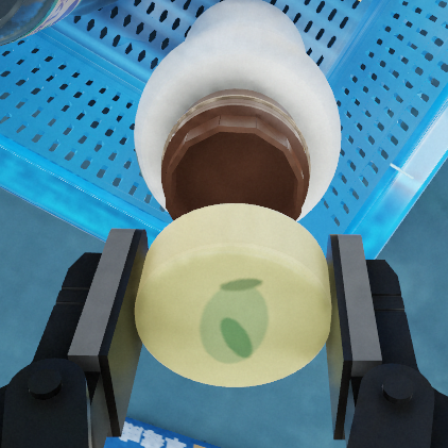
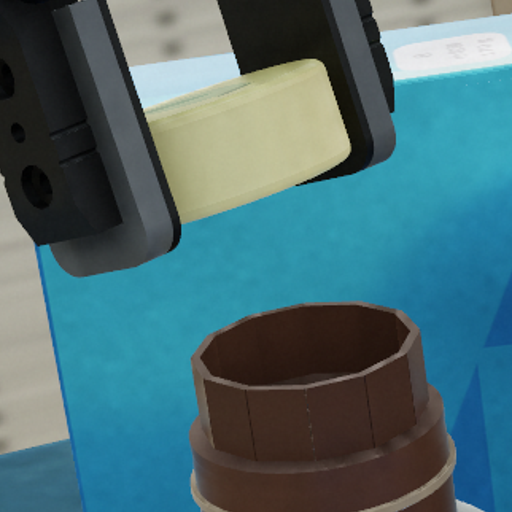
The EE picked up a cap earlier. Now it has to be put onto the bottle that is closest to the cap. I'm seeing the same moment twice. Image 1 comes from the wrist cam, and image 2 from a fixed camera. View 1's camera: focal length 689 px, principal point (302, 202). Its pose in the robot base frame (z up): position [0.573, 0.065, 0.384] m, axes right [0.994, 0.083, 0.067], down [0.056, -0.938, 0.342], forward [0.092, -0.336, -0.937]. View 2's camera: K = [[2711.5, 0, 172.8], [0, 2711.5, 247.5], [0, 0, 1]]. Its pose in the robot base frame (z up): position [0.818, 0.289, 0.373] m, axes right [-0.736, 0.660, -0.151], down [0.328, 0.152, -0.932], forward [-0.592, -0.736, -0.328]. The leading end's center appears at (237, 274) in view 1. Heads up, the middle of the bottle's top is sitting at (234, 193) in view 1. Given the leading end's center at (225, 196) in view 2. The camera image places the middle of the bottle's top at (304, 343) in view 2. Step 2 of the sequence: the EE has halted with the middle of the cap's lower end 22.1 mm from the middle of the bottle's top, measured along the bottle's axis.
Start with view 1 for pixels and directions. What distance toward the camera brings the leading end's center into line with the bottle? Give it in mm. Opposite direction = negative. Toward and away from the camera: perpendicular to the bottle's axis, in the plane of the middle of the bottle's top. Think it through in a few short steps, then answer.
View 1: leading end at (237, 274), bottle at (234, 193)
View 2: leading end at (225, 196), bottle at (304, 343)
Let g be the gap along the axis, d the offset away from view 1's camera, and s the offset to the right in view 1
s ≈ 1.8 mm
In view 1 it looks 17.4 mm out along the axis: 0.33 g + 0.94 d - 0.02 s = 17.4
In view 2 it looks 23.1 mm out along the axis: 0.93 g + 0.28 d - 0.24 s = 23.1
Solving: g = 22.0 mm, d = 10.8 mm
Answer: 10.8
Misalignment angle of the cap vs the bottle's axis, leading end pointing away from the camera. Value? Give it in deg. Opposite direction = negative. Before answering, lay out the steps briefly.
Leading end at (237, 274)
10 mm back along its center line: (235, 306)
If it were straight, that would be at (236, 296)
The difference has a component of 11.7 px away from the camera
At about 4.35 px/mm, that's 11.7 / 4.35 = 2.7 mm
Its rear end leans asin(2.7 / 10) = 16° that way, so its leading end points toward the camera
Answer: -16
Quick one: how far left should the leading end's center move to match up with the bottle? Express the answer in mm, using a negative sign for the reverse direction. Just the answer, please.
1.8
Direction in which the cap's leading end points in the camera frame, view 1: [-0.04, -0.58, 0.81]
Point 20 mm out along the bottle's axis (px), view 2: (286, 217)
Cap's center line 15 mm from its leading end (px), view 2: (193, 100)
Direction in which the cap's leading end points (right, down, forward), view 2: [0.32, 0.94, 0.11]
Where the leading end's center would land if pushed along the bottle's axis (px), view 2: (247, 335)
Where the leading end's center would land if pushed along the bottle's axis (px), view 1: (239, 235)
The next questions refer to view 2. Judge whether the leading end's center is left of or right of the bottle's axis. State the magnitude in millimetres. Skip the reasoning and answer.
Left, 8.3 mm
